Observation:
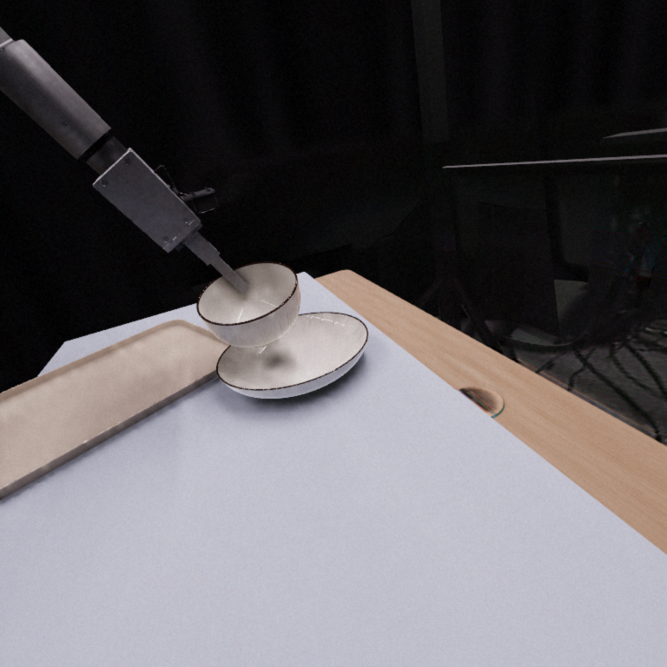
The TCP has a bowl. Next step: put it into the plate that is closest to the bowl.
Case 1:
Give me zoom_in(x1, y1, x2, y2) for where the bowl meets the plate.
zoom_in(70, 150, 380, 460)
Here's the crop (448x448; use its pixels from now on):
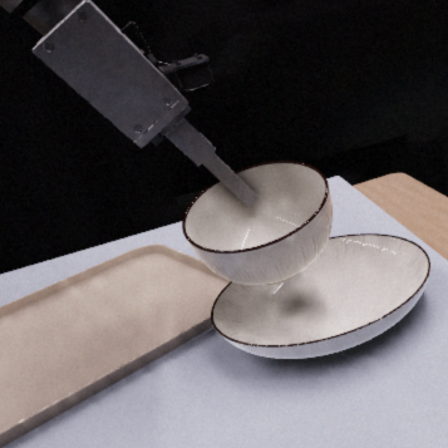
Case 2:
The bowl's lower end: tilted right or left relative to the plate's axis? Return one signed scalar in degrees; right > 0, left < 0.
3
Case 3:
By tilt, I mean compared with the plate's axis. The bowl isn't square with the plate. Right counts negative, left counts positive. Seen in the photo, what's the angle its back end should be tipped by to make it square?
-3°
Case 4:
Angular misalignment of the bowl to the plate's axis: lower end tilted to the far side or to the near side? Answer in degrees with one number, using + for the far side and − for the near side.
16
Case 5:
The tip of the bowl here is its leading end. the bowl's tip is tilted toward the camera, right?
no
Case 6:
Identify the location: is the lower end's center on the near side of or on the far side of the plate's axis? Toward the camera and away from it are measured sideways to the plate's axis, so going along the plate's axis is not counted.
Far side
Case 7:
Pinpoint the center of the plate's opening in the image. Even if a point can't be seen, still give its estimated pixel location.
[320, 280]
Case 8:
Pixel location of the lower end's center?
[280, 262]
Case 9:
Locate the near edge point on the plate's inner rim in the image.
[340, 333]
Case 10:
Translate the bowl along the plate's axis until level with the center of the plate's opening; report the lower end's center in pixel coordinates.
[283, 273]
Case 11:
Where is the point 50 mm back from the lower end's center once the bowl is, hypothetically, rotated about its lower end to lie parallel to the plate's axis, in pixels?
[263, 208]
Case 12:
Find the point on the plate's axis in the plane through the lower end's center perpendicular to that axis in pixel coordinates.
[317, 269]
